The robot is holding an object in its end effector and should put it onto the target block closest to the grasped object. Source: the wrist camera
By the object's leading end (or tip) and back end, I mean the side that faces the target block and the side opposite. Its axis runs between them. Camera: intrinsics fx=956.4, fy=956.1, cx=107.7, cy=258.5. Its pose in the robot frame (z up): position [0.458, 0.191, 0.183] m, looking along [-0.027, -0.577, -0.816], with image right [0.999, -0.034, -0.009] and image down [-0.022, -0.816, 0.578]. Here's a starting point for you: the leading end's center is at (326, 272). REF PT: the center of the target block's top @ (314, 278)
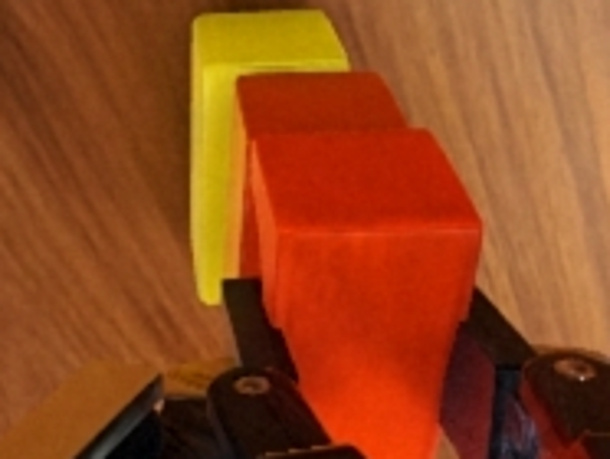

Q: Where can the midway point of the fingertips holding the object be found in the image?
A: (335, 323)
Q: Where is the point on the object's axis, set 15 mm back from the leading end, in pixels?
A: (341, 325)
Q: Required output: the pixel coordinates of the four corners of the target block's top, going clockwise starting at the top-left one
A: (244, 137), (417, 133), (372, 394), (230, 396)
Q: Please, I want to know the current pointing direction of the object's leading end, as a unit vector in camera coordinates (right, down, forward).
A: [0.00, -0.59, 0.81]
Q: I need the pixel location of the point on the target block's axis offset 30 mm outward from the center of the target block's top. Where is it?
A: (345, 387)
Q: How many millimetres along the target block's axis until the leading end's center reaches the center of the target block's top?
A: 4 mm
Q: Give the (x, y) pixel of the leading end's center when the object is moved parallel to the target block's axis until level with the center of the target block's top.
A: (322, 261)
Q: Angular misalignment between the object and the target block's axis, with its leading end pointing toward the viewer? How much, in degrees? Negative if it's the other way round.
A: 1
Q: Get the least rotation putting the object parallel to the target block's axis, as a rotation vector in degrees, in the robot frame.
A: [-1, 0, 0]
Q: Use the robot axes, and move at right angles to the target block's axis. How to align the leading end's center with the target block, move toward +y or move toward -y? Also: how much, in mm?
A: 4 mm -y
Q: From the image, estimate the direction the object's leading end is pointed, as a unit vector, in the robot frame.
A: [0.00, 0.02, -1.00]
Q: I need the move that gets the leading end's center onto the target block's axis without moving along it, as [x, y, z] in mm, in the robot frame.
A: [-1.1, -3.9, 0.0]
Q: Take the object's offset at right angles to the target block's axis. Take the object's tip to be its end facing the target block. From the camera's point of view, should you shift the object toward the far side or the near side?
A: The far side
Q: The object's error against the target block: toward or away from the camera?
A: Toward
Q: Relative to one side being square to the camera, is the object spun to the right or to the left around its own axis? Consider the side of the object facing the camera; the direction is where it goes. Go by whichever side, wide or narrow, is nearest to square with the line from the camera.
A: right
